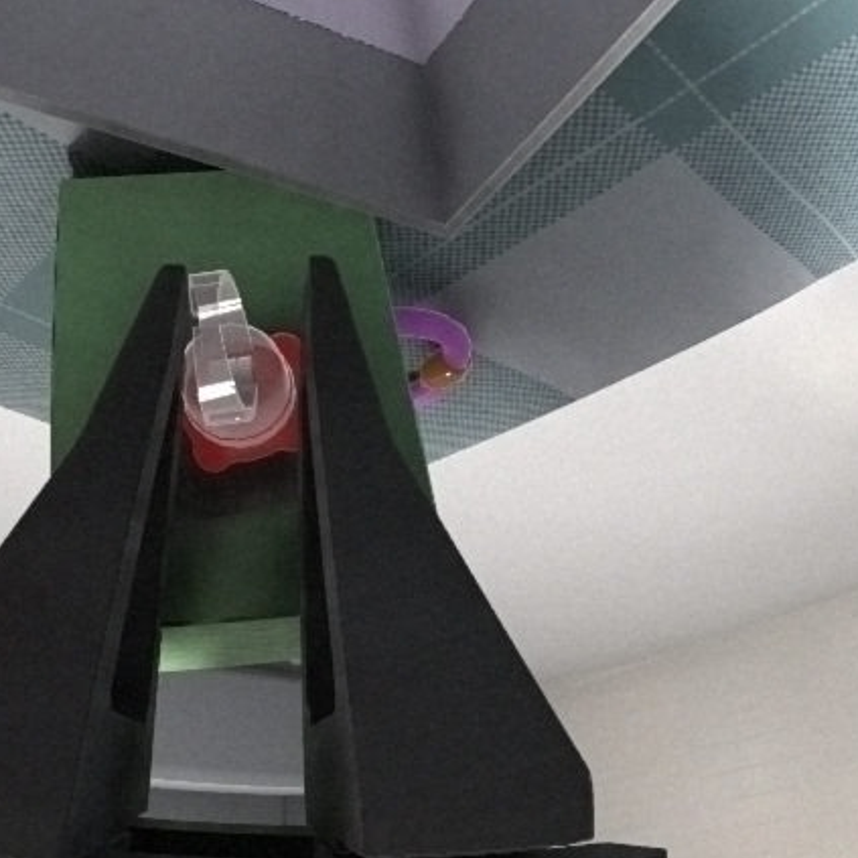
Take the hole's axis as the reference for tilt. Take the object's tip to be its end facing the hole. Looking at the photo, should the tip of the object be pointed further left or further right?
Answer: It should be pointed further left.
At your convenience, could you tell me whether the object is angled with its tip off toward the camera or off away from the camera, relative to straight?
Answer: Away
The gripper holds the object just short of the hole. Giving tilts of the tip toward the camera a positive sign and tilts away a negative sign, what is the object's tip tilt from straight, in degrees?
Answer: -9°
